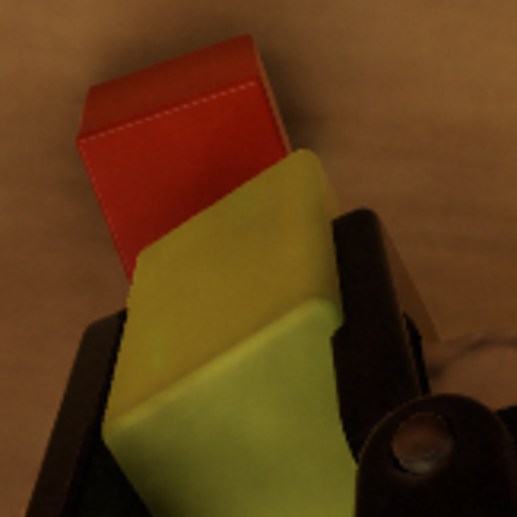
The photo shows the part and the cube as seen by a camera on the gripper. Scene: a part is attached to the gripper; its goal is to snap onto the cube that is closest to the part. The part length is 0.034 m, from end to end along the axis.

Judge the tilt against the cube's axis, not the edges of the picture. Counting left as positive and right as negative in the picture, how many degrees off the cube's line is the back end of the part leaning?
6°

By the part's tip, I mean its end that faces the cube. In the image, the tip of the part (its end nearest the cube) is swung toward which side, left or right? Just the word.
right

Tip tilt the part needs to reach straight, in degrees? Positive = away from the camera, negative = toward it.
+4°

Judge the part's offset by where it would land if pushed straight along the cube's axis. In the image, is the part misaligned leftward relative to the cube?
No
